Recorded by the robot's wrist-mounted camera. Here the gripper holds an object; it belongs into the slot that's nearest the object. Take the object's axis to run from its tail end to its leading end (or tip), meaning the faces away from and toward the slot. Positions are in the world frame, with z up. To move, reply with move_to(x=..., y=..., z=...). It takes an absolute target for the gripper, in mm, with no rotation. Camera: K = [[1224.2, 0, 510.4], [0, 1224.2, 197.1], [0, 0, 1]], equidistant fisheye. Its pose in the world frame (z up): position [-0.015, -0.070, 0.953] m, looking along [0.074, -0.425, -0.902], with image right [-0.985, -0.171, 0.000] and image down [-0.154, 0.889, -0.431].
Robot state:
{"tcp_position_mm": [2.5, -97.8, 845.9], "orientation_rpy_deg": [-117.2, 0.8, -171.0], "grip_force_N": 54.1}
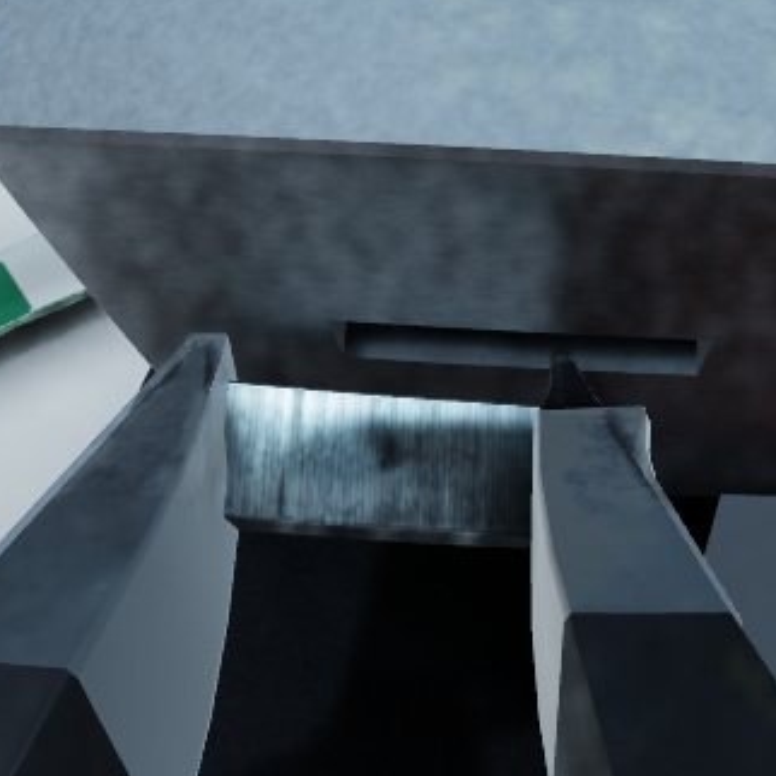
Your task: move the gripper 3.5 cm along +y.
move_to(x=2.5, y=-62.8, z=845.9)
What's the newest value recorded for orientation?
[-117.2, 0.8, -171.0]
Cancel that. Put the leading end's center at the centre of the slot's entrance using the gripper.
move_to(x=-10.0, y=-104.3, z=848.0)
